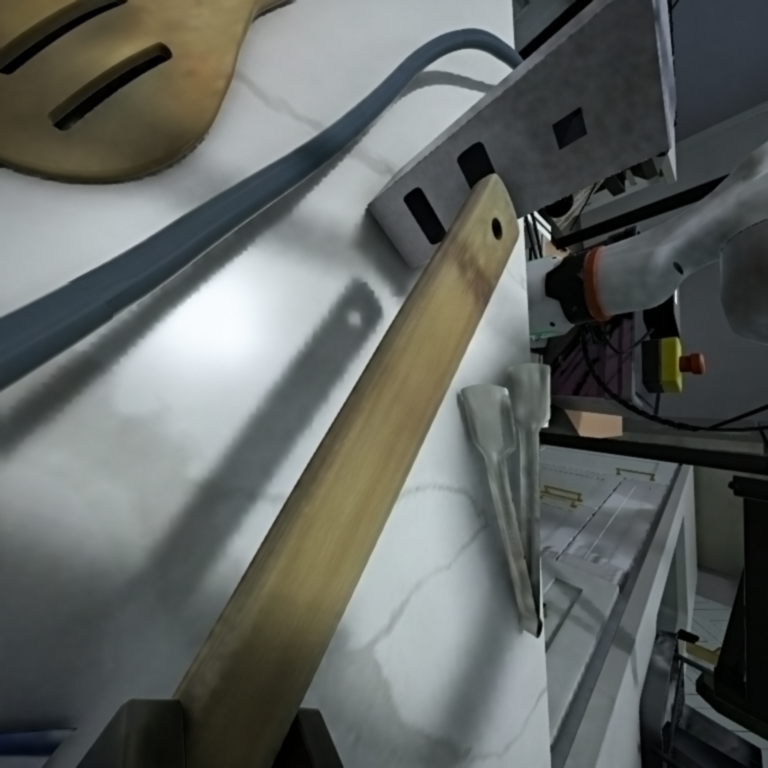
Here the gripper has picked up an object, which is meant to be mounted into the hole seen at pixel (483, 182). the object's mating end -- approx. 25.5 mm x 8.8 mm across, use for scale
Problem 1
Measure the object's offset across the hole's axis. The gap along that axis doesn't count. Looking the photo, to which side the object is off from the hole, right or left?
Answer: Right
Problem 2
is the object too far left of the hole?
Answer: no
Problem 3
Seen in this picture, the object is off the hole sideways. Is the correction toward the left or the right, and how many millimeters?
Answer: Toward the left, 10.3 mm
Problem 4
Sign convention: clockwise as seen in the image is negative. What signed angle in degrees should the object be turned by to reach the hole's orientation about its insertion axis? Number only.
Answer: 2
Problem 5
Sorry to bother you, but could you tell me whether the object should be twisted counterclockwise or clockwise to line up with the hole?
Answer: Counterclockwise
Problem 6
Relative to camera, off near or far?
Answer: Near
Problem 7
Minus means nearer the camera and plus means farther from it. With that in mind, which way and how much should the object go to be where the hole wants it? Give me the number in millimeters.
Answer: +7.1 mm
